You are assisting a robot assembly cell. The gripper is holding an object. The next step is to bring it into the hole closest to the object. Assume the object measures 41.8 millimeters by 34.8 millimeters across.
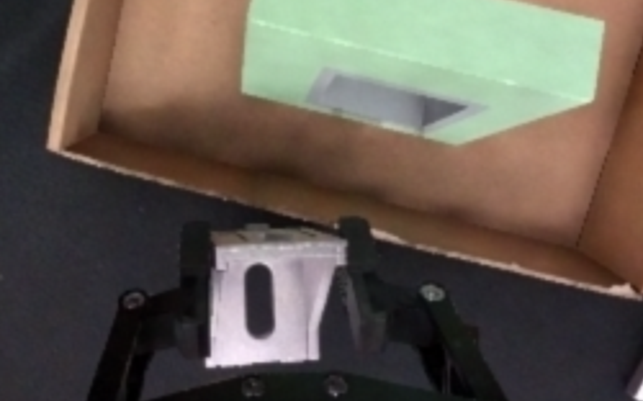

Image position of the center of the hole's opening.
(383, 104)
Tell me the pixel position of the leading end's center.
(266, 227)
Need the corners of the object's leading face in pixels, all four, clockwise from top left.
(243, 224), (268, 223), (293, 232), (264, 233)
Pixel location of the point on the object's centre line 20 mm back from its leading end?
(269, 299)
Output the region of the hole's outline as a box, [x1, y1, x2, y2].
[314, 74, 470, 129]
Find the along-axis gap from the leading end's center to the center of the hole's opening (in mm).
43.3
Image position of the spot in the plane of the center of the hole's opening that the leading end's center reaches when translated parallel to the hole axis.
(299, 85)
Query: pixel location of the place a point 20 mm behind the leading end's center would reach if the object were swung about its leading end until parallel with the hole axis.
(250, 297)
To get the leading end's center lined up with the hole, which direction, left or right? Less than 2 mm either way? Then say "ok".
right
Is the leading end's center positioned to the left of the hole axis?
yes
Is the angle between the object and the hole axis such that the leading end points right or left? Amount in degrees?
15 deg left
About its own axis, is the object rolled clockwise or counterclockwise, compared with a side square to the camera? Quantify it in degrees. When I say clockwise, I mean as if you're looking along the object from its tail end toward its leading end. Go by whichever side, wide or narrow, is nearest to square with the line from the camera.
11 deg clockwise
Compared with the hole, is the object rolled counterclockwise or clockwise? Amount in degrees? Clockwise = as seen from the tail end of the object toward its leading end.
8 deg clockwise
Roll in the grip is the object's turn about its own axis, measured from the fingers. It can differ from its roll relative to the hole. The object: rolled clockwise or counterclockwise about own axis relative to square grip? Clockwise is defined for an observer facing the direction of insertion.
clockwise
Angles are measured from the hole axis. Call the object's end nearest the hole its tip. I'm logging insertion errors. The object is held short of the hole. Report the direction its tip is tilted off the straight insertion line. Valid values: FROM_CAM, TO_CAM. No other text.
TO_CAM
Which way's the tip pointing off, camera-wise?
Toward the camera.
